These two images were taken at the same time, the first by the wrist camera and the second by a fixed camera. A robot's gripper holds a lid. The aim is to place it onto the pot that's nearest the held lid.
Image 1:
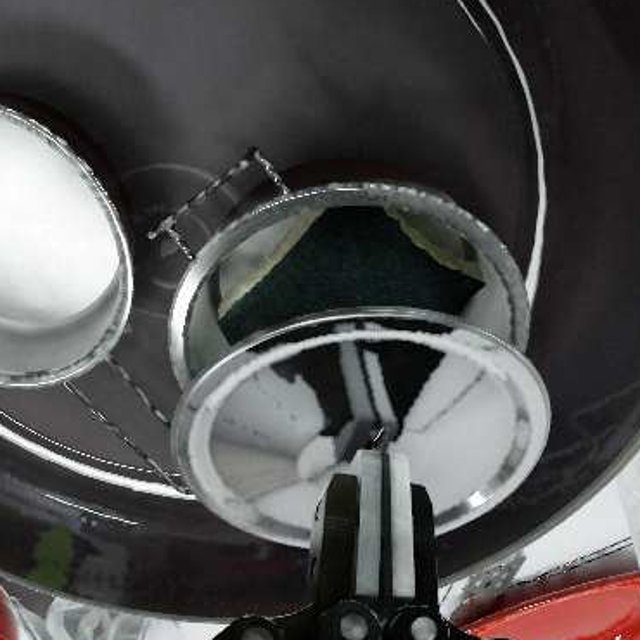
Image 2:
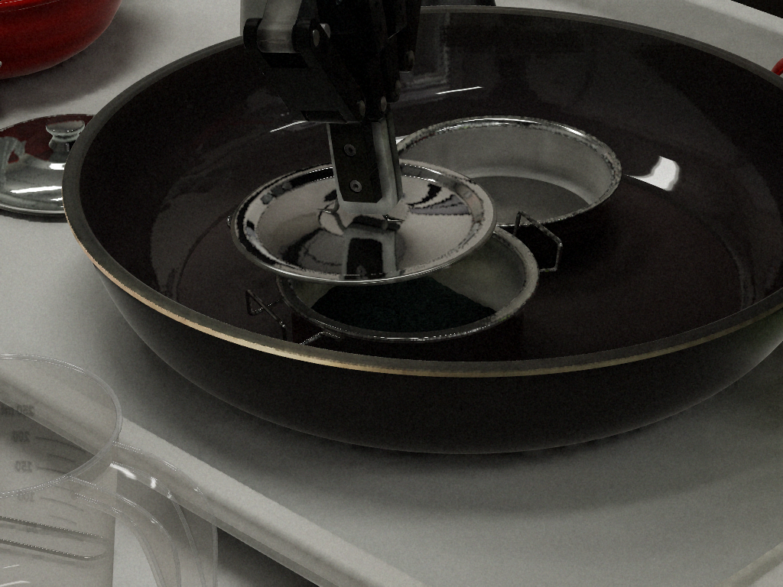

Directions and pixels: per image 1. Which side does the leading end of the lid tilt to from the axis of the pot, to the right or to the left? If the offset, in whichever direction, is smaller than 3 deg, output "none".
none
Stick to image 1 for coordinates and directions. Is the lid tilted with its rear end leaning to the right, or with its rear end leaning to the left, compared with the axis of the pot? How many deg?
1 deg left
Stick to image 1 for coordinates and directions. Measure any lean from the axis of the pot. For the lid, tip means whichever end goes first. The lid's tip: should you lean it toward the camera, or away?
away
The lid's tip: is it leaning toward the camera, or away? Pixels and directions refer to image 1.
toward
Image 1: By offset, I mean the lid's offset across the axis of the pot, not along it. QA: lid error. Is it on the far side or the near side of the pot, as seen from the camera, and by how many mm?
Far side, 16.0 mm
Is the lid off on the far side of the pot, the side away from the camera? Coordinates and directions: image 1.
Yes
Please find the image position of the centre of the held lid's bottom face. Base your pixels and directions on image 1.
(363, 452)
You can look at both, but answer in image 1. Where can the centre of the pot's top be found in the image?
(352, 357)
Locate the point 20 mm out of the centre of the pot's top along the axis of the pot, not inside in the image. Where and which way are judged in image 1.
(358, 410)
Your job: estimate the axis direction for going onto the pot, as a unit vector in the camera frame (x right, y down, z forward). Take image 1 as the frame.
[-0.01, -0.61, 0.80]
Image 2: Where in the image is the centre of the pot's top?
(407, 270)
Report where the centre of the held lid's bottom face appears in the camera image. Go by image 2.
(364, 224)
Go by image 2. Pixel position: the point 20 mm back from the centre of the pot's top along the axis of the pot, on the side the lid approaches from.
(407, 224)
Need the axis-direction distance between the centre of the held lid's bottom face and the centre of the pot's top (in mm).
20.1
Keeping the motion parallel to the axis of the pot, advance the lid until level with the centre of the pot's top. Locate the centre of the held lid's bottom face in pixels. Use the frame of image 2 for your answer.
(364, 271)
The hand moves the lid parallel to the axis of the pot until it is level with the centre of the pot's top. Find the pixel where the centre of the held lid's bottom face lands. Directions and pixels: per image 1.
(357, 398)
